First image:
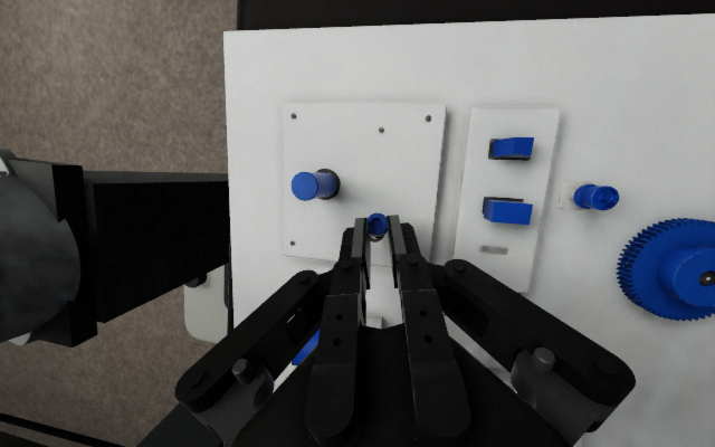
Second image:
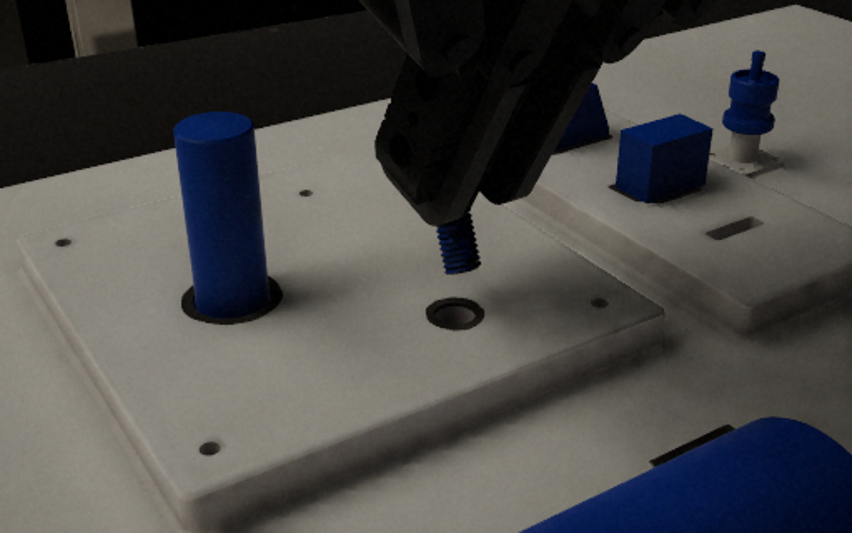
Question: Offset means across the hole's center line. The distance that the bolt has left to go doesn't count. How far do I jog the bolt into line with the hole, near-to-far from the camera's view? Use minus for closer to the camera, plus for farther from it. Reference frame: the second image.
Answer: -3.9 mm
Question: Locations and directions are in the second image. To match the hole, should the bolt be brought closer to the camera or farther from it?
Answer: Closer
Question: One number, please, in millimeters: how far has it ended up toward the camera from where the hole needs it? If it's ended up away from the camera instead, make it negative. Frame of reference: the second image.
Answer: -3.9 mm
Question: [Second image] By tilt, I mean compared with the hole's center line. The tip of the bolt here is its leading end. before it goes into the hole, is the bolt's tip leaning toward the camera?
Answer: yes
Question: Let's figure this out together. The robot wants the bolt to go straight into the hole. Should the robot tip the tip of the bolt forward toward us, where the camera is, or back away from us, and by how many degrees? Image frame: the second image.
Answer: Back away from us, 19 degrees.
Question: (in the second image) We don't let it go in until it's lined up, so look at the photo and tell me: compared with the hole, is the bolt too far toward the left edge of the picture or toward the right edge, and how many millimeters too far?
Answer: Toward the right edge, 1.6 mm
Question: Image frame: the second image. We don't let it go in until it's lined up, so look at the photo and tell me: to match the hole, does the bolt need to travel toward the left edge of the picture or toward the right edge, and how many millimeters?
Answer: Toward the left edge, 1.6 mm
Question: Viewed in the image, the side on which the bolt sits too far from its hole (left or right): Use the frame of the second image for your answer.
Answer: Right
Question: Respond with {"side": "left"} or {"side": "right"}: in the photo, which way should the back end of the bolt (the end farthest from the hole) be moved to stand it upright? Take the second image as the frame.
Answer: {"side": "right"}
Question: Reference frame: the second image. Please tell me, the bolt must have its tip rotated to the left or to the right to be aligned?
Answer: To the left.
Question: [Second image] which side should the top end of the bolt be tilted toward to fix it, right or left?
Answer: right
